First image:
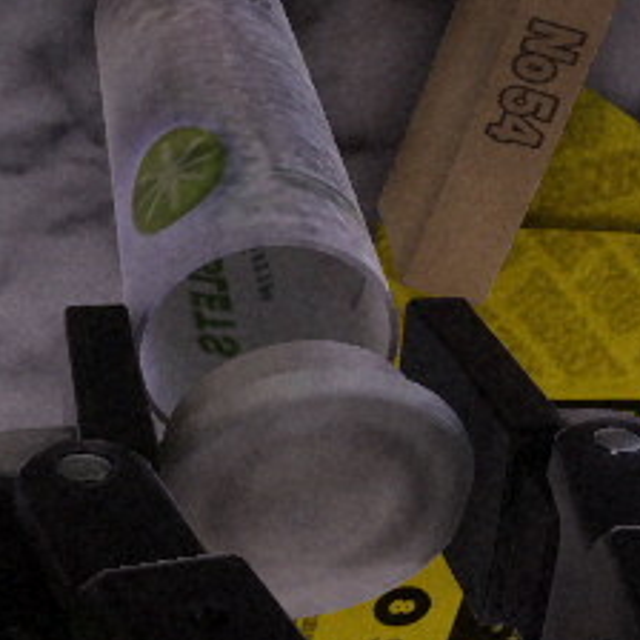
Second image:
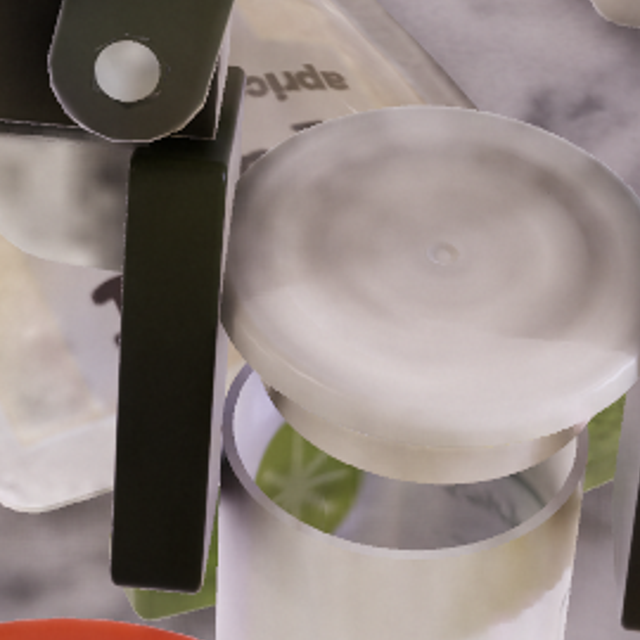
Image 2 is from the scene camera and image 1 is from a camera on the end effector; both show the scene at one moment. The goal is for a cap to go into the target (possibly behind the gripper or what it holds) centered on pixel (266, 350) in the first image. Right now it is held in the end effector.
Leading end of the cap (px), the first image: [291, 438]
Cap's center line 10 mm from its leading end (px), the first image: [307, 509]
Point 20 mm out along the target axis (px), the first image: [292, 476]
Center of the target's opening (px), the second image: [404, 428]
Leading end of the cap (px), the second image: [430, 353]
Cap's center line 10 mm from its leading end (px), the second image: [441, 261]
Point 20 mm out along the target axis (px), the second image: [418, 238]
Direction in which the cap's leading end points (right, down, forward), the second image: [-0.05, 0.71, 0.70]
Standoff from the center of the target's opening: 11.0 mm
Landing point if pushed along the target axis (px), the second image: [421, 455]
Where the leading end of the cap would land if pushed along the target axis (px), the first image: [276, 371]
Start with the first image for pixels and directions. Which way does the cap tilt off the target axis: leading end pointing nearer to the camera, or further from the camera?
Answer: Nearer
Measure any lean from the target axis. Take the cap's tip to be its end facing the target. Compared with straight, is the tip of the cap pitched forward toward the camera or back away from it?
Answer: The tip is pitched forward toward the camera.
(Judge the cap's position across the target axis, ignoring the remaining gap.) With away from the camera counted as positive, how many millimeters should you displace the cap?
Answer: -3.3 mm
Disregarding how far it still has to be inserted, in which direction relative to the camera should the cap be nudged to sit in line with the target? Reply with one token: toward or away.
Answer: toward
